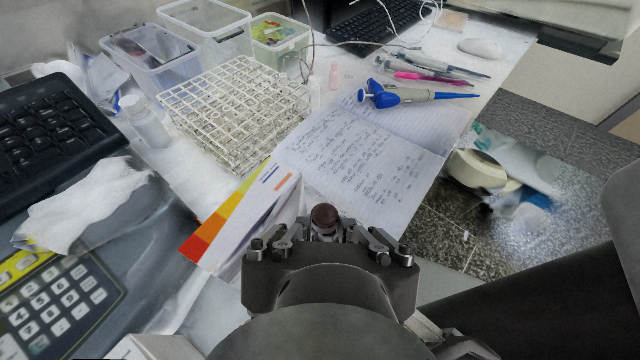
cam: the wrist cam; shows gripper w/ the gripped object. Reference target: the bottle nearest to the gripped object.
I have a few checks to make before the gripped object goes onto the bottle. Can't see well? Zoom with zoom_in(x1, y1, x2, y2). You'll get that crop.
zoom_in(280, 160, 380, 260)
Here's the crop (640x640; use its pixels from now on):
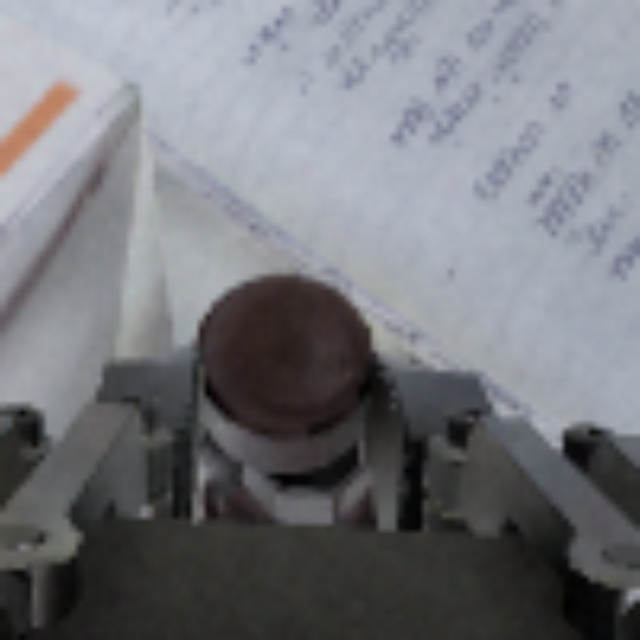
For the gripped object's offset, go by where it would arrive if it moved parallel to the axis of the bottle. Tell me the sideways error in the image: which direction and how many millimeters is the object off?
Left, 4.9 mm
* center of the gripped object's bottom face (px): (283, 392)
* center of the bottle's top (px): (310, 435)
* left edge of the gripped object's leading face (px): (197, 382)
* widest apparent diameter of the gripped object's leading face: 174 px
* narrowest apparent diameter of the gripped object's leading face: 160 px
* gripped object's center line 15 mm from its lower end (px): (287, 350)
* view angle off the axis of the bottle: 23 deg
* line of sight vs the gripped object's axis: 25 deg
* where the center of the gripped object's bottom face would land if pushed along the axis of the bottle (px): (281, 423)
